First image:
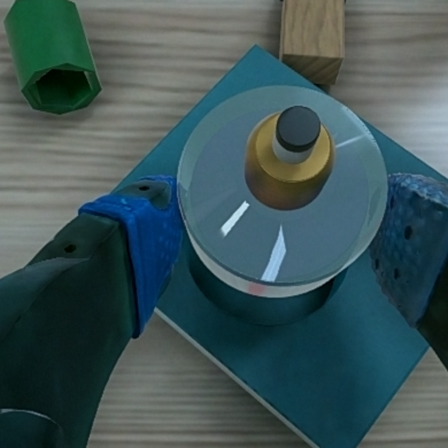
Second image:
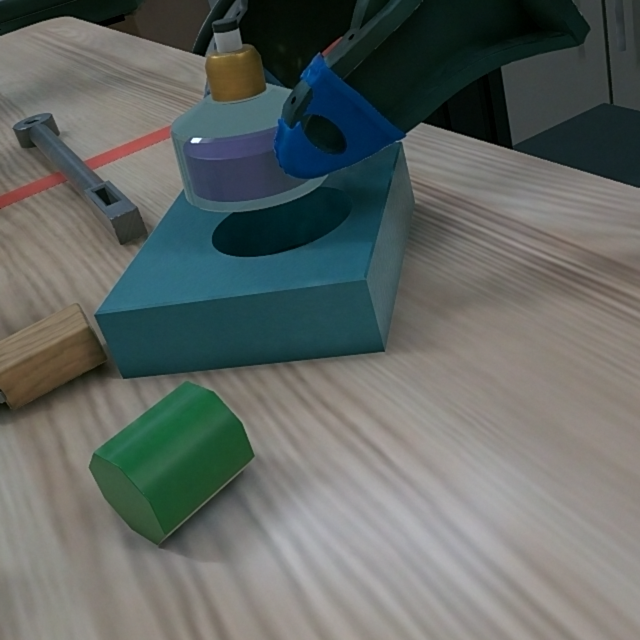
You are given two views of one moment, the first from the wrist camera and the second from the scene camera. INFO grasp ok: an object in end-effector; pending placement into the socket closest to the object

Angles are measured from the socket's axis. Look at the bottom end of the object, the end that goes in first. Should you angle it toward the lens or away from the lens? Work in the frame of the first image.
toward

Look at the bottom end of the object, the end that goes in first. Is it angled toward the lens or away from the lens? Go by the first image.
away

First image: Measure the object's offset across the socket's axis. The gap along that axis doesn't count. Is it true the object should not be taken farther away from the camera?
Yes

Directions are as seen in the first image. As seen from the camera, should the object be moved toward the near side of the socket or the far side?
near
